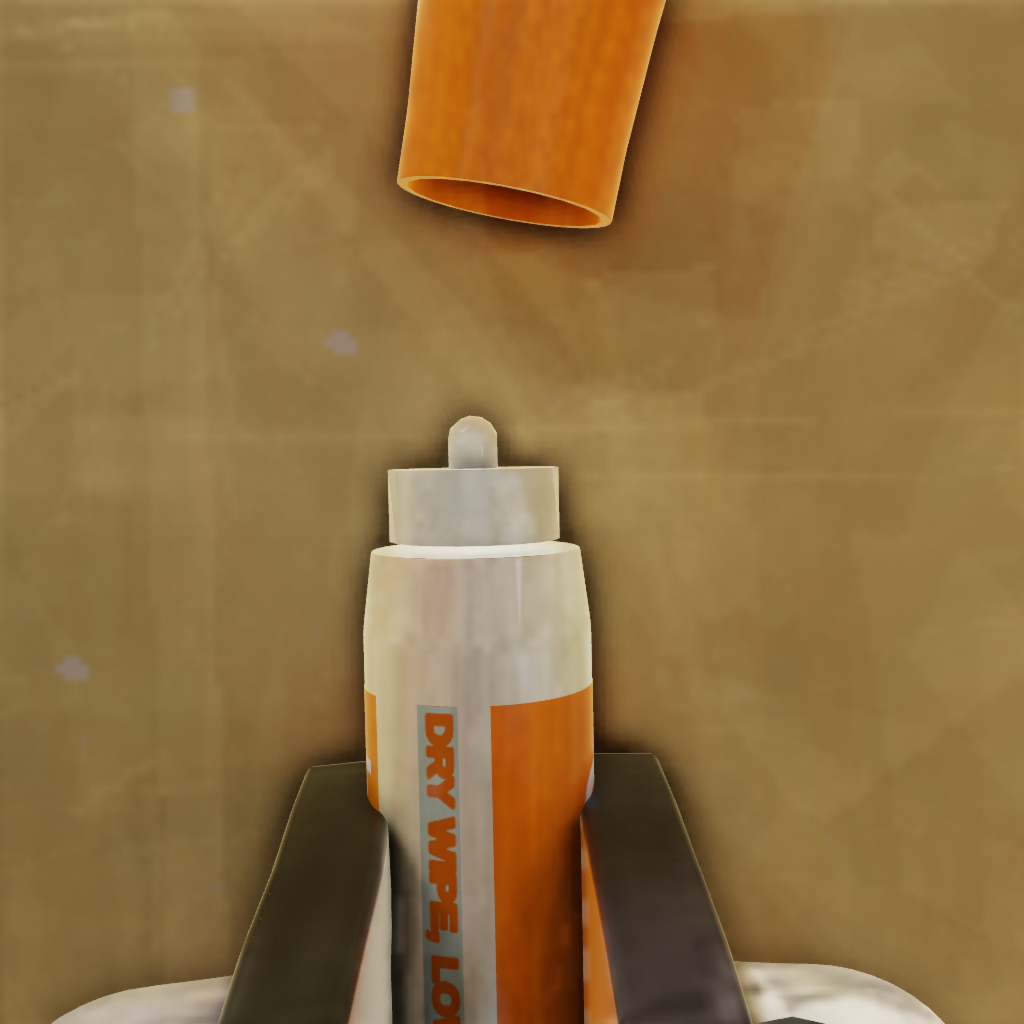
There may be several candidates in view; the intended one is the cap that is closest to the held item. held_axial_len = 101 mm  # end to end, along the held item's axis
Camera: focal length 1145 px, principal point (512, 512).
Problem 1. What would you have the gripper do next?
Tilt the held item's rear end 11° to the left and 3° further from the camera, pivoting on its leading end. Move the held item 3 mm nearer to the camera. Then guide it straight in.
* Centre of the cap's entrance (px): (504, 203)
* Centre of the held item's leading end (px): (472, 415)
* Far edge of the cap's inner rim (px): (502, 217)
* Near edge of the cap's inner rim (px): (507, 187)
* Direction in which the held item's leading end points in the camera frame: [-0.02, -1.00, -0.06]
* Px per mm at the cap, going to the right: 14.1
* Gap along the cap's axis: 15 mm
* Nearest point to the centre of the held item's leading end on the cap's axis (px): (467, 416)
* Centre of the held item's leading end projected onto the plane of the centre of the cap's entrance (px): (508, 209)
